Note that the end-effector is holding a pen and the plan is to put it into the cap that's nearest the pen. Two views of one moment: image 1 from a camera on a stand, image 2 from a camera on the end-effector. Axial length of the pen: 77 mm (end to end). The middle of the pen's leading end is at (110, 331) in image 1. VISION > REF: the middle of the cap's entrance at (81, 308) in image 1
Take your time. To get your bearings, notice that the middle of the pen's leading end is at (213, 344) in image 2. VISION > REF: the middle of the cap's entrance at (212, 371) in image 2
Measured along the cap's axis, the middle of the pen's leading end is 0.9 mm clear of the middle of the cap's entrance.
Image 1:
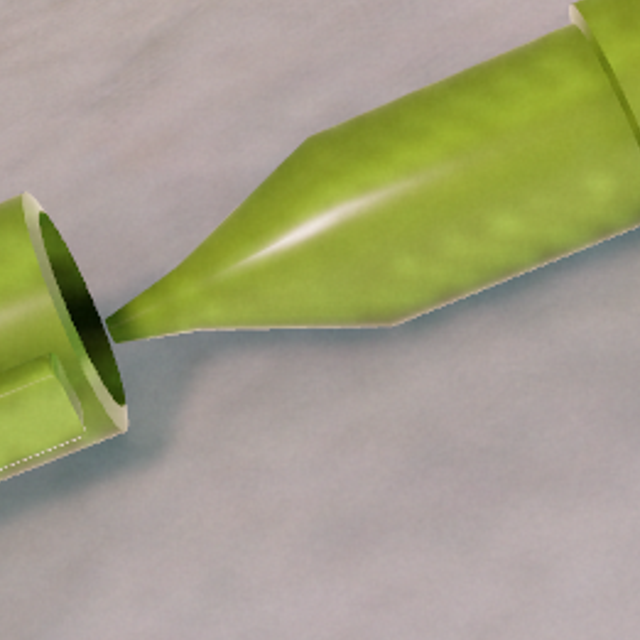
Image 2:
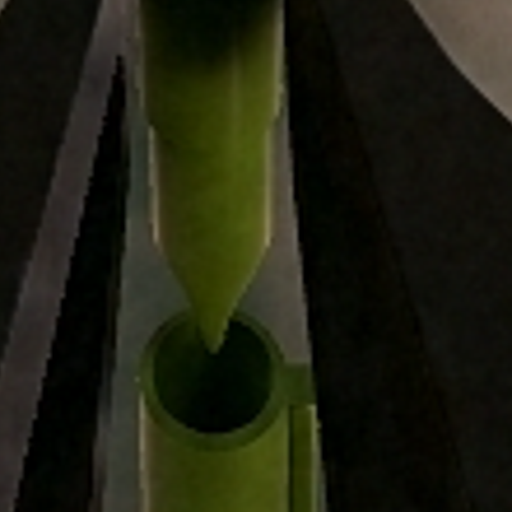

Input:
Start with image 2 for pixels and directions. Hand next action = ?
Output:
It's lined up and straight, so guide it straight in.
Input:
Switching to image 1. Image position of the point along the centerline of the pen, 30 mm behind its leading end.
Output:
(603, 125)
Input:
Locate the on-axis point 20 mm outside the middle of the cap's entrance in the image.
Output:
(405, 174)
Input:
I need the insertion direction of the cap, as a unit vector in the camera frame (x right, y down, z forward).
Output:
[-0.89, 0.38, 0.25]
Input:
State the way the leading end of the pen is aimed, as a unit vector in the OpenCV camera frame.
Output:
[-0.89, 0.39, 0.25]
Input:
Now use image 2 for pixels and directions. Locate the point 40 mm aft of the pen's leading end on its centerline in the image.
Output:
(208, 15)
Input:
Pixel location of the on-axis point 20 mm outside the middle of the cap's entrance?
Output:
(210, 210)
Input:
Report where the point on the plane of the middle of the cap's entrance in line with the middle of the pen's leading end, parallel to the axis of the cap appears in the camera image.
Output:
(213, 351)
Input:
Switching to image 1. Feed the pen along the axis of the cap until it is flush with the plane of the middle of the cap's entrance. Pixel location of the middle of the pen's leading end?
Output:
(95, 337)
